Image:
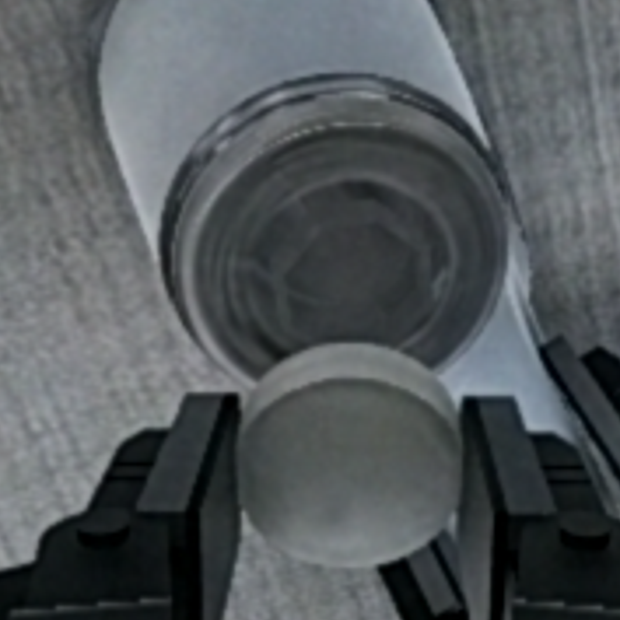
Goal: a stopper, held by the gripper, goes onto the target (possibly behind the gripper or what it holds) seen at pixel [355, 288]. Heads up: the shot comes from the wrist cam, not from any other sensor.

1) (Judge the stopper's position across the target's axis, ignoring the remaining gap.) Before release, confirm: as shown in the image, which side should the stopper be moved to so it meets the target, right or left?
Right
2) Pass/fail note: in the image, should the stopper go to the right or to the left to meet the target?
To the right
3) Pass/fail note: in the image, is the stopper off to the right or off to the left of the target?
Off to the left
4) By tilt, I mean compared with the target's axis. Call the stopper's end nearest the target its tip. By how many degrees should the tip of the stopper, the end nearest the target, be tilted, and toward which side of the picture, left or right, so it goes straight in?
10° to the left
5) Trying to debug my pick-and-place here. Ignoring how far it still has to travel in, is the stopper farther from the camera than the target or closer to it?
Farther
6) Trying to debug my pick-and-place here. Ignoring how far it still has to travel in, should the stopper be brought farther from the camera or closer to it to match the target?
Closer
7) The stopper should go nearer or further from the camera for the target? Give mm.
Nearer, 9 mm.
